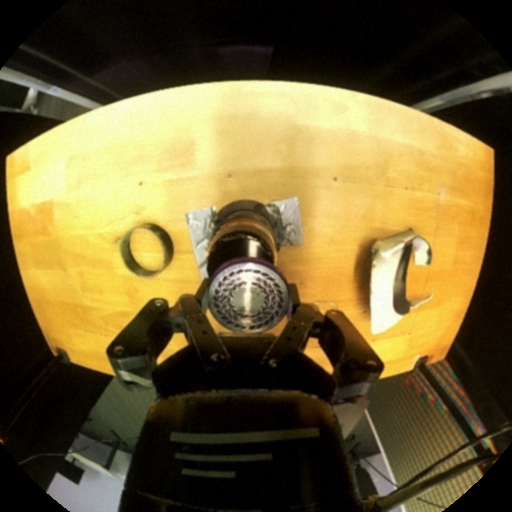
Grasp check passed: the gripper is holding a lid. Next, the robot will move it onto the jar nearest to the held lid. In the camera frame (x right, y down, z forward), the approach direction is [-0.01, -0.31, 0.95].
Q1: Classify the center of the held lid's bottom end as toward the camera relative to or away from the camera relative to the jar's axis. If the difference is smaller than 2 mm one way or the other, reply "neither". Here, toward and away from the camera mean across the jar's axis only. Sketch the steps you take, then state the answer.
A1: Leading end at [248, 295], jar at [240, 270]
Gap along the axis ≈ 21.5 mm
Pushed straight on, it lands at [249, 284]
Its miss has a component of 12.8 px away from the camera
Scale that way ≈ 1.03 px/mm
Offset = 12.8 / 1.03 = 12.4 mm
Final answer: away
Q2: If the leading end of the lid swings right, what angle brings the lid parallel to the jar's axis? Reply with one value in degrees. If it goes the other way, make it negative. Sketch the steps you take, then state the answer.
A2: Leading end at [248, 295]
10 mm back along its center line: [248, 301]
If it were straight, that would be at [248, 302]
The difference has a component of 0.0 px right
At about 1.31 px/mm, that's 0.0 / 1.31 = 0.0 mm
Its rear end leans asin(0.0 / 10) = 0° that way
Final answer: 0
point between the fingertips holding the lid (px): [248, 287]
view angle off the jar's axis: 22°
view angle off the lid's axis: 27°
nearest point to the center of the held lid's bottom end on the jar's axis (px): [238, 280]
